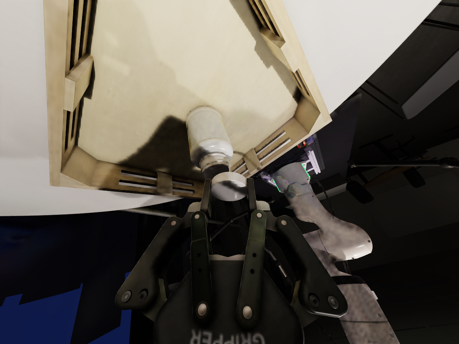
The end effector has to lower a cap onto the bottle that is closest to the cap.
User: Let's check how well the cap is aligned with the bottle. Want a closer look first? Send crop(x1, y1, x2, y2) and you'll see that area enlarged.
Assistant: crop(180, 130, 280, 230)
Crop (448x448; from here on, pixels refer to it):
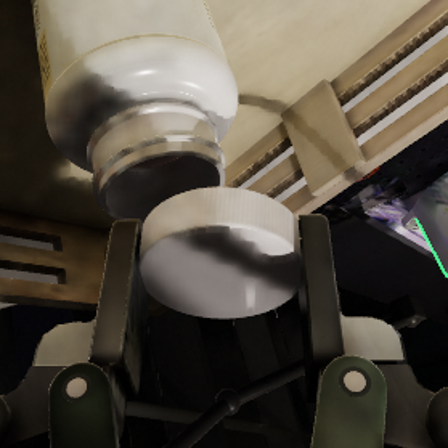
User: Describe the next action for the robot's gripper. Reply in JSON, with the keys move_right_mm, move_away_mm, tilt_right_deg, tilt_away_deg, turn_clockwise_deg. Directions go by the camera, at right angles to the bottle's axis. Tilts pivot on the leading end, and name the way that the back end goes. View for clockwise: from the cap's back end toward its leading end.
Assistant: {"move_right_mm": -11.4, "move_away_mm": 2.9, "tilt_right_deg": 14, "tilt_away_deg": 11, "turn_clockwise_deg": 0}
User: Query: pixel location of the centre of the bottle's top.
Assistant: (163, 190)
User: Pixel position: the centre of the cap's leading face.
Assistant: (221, 240)
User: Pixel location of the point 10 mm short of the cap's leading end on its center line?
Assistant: (221, 273)
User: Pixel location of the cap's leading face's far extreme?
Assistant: (227, 284)
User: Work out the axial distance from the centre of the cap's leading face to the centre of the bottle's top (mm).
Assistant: 20.6
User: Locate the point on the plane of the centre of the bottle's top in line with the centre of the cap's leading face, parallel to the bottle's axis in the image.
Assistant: (203, 174)
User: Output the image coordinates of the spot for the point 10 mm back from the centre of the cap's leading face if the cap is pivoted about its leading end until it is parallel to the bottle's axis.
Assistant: (232, 275)
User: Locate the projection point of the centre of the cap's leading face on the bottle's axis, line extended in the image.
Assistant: (179, 256)
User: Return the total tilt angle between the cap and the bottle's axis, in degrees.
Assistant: 18
